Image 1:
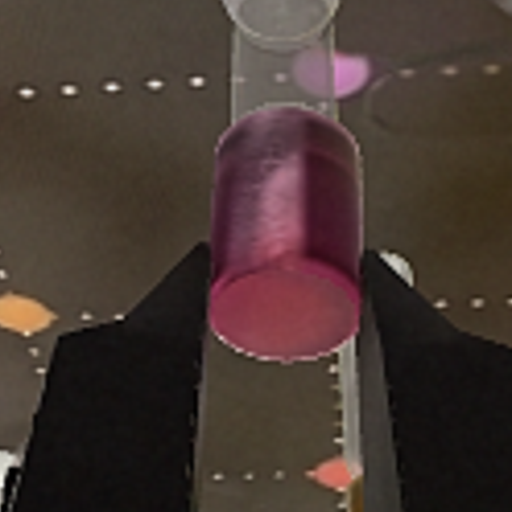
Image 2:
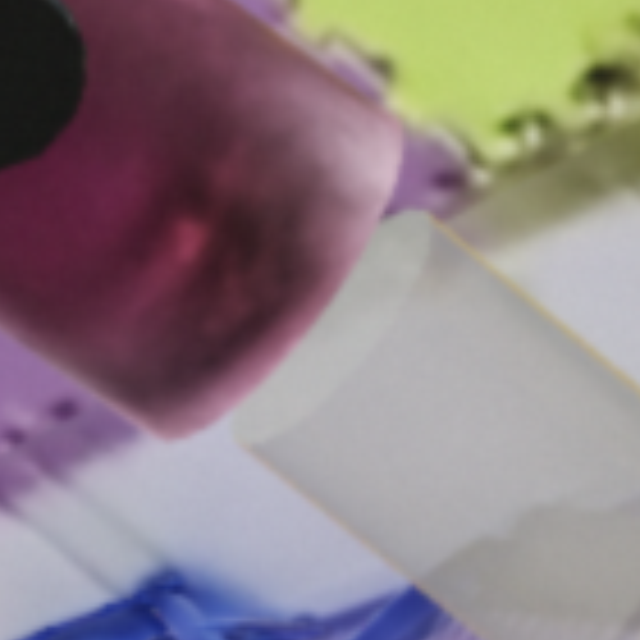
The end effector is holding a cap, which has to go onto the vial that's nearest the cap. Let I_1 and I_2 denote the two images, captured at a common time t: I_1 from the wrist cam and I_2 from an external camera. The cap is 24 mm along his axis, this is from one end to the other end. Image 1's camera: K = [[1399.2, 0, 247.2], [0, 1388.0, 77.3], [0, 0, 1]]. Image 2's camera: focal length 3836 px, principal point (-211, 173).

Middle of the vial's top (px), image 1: (284, 138)
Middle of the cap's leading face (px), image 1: (287, 159)
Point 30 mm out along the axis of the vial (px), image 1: (287, 350)
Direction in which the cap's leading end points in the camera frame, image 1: [0.04, -0.66, 0.75]
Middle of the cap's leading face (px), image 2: (273, 276)
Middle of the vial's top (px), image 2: (329, 326)
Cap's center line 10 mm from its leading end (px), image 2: (84, 141)
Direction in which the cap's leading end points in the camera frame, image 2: [0.81, 0.56, 0.18]
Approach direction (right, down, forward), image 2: [0.77, 0.61, 0.17]
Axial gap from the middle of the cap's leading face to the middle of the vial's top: 0.32 cm
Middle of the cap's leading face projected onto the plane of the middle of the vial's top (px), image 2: (330, 322)
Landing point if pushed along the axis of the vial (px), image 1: (287, 139)
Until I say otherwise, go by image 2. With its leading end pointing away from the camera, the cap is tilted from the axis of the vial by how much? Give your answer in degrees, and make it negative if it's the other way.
1
